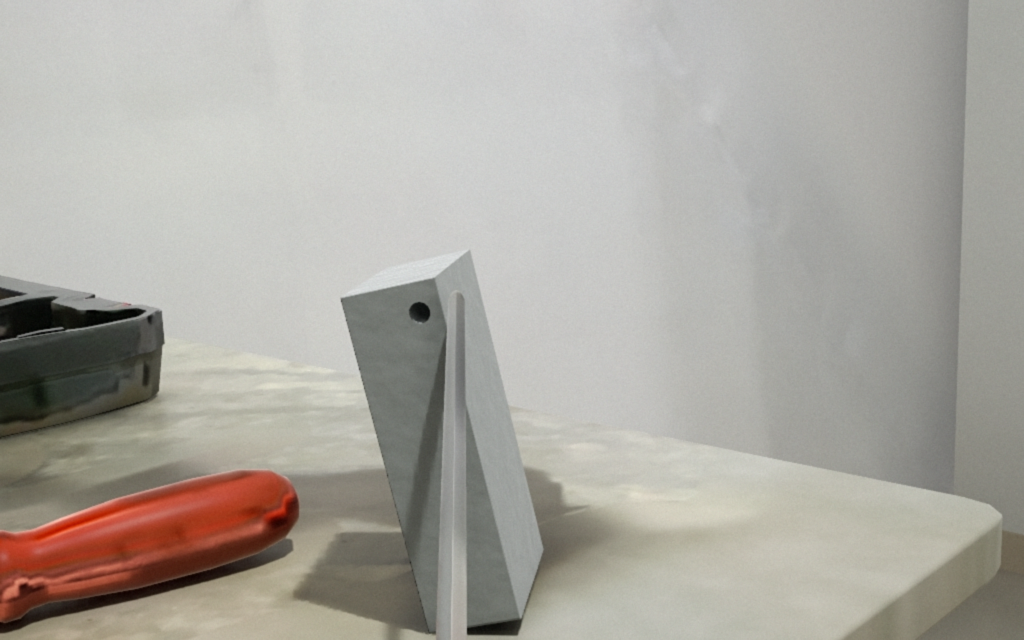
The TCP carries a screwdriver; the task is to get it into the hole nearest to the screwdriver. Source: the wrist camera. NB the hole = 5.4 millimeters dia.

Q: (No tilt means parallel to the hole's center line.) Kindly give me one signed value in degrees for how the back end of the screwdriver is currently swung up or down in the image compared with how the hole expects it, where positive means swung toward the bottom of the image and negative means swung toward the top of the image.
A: +8°
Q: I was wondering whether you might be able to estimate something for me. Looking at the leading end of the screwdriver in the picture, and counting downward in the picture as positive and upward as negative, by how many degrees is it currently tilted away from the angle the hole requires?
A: -8°
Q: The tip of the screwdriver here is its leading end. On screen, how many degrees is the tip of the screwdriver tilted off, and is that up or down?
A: 8°, up
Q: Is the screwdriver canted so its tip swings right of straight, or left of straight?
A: Left
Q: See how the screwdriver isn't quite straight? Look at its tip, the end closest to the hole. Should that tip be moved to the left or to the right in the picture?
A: Right
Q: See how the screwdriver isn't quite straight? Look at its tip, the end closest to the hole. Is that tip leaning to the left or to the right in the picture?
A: Left
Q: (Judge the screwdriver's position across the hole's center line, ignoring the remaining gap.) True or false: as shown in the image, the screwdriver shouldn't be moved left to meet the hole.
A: False
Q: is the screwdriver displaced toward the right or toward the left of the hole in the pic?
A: toward the right
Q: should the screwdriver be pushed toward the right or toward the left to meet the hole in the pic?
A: toward the left
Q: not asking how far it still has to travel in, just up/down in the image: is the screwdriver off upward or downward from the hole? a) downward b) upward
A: b
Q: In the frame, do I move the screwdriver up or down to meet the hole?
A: down
